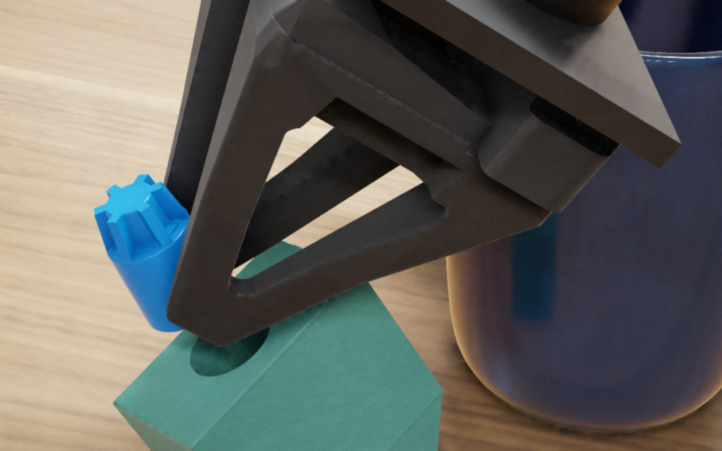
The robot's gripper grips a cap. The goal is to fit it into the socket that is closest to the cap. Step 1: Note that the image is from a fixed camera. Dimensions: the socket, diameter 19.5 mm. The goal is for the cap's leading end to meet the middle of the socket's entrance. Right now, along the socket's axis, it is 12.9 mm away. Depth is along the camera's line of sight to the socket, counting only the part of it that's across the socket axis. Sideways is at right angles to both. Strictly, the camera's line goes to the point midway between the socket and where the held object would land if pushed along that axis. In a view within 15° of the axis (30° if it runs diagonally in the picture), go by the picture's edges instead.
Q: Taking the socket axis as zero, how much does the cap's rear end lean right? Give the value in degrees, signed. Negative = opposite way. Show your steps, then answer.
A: Leading end at [187, 303]
20 mm back along its center line: [146, 230]
If it were straight, that would be at [135, 235]
The difference has a component of 11.4 px right
At about 5.01 px/mm, that's 11.4 / 5.01 = 2.3 mm
Its rear end leans asin(2.3 / 20) = 7° that way, so its leading end points left
Final answer: 7
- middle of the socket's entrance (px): [230, 341]
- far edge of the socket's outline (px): [214, 321]
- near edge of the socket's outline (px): [245, 361]
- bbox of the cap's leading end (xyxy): [147, 273, 227, 333]
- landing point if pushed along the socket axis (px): [219, 345]
